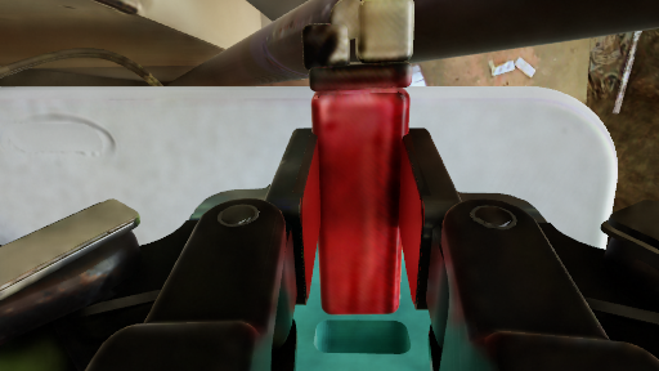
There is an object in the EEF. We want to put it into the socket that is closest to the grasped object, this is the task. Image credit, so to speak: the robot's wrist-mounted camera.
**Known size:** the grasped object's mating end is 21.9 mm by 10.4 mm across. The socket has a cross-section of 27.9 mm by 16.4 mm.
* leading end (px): (359, 307)
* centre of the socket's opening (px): (361, 335)
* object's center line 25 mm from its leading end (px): (357, 228)
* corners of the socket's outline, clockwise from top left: (317, 319), (405, 320), (412, 354), (311, 352)
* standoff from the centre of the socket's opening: 10.7 mm
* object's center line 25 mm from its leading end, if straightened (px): (356, 222)
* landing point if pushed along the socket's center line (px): (360, 340)
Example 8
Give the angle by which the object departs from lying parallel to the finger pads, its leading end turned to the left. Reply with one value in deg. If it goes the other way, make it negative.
-1.3
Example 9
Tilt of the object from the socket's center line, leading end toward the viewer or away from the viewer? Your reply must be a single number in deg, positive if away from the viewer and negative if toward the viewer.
8.9
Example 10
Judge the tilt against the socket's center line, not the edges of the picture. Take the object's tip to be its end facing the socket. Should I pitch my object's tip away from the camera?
No.
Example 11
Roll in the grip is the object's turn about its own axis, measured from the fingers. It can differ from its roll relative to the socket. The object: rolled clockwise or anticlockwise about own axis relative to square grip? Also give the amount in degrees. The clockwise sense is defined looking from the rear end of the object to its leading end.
1.7° anticlockwise
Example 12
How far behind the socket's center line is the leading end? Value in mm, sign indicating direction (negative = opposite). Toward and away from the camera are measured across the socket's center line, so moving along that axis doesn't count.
-2.5
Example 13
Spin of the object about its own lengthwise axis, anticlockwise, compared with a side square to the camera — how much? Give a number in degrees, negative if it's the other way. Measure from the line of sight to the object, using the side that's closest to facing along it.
1.1
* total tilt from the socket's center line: 8.9°
